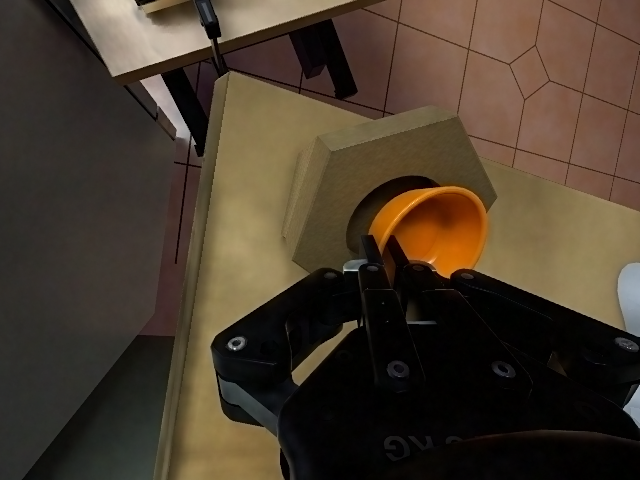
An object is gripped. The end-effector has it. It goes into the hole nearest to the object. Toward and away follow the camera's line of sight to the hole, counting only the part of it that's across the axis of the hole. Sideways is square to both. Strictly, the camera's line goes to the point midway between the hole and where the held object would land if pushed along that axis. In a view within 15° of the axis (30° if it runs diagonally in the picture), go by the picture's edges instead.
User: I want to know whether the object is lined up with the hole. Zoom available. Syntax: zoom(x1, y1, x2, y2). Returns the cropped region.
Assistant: zoom(290, 110, 500, 320)
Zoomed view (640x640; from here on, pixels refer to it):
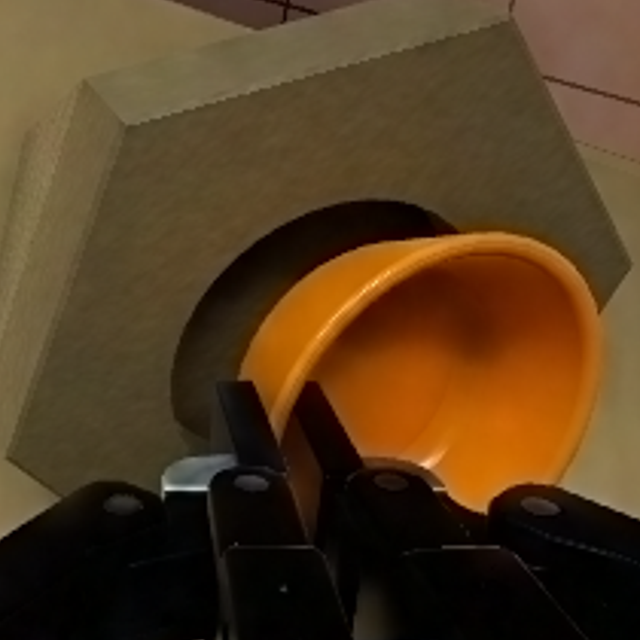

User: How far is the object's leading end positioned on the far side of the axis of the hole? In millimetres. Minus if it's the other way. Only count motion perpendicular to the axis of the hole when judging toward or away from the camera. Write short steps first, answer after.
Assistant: Leading end at (354, 379), hole at (330, 359)
Gap along the axis ≈ 6.2 mm
Pushed straight in, it lands at (341, 364)
Its miss has a component of 10.1 px away from the camera
Scale that way ≈ 3.36 px/mm
Offset = 10.1 / 3.36 = 3.0 mm
So: +3.0

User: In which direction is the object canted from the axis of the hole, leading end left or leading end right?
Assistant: Left

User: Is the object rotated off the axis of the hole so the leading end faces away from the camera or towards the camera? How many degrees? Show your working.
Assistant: If it were straight, the object would be seen about 45° from end-on
It's seen about 44° from end-on
Its tail end leans 45 - 44 = 1° towards the camera, so its leading end points away from the camera
So: Away, 1 degree

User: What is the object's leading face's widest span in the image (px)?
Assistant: 285 px

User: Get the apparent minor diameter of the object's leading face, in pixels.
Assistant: 206 px

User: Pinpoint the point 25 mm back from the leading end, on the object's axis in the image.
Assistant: (432, 430)

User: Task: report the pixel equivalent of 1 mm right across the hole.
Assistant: 4.7

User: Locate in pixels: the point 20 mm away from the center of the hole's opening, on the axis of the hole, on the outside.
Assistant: (376, 411)
